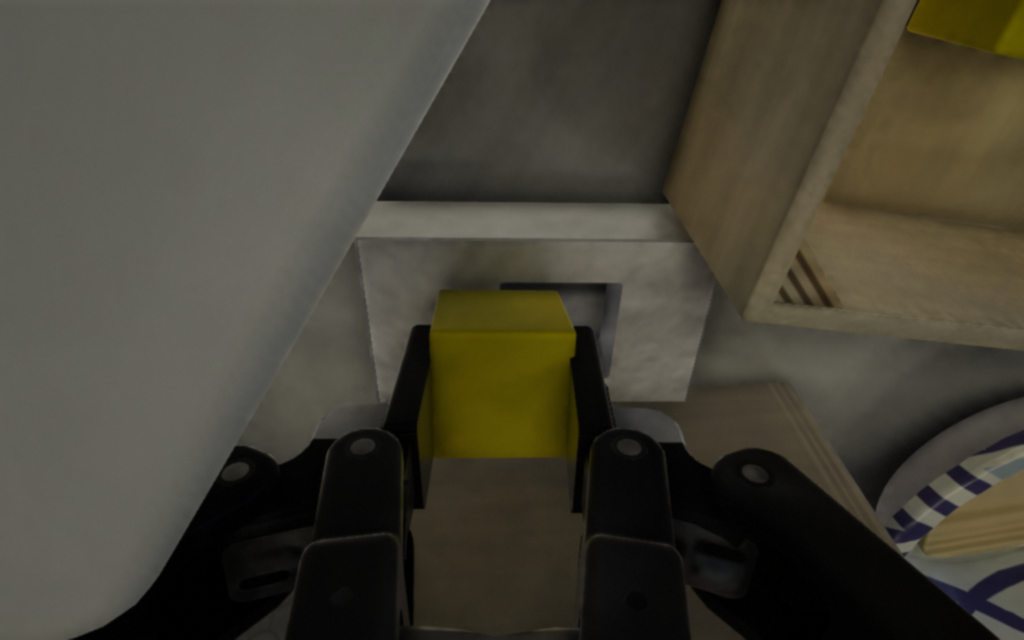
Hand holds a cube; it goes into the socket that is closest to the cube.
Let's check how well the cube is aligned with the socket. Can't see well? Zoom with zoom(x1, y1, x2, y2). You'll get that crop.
zoom(210, 190, 580, 560)
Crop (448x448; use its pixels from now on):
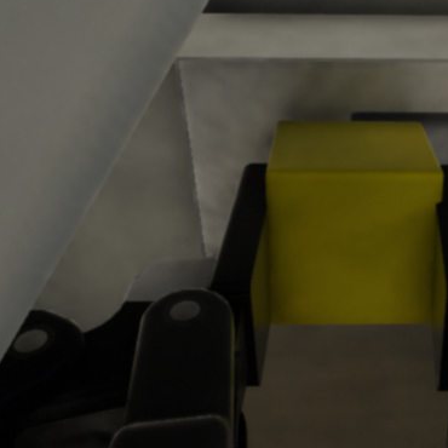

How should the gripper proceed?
Swing the cube's tail end 3° to the left and 14° further from the camera, pivoting on its leading end. Shift the cube 16.0 mm to the right and 2.4 mm further from the camera. Then push it straight in.

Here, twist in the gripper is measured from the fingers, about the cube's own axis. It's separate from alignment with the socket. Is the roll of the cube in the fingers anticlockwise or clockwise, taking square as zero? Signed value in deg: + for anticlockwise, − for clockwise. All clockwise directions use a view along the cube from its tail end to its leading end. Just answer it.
-1
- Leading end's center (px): (348, 187)
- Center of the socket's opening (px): (420, 173)
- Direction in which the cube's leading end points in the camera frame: [-0.06, -0.34, 0.94]
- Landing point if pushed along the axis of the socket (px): (348, 171)
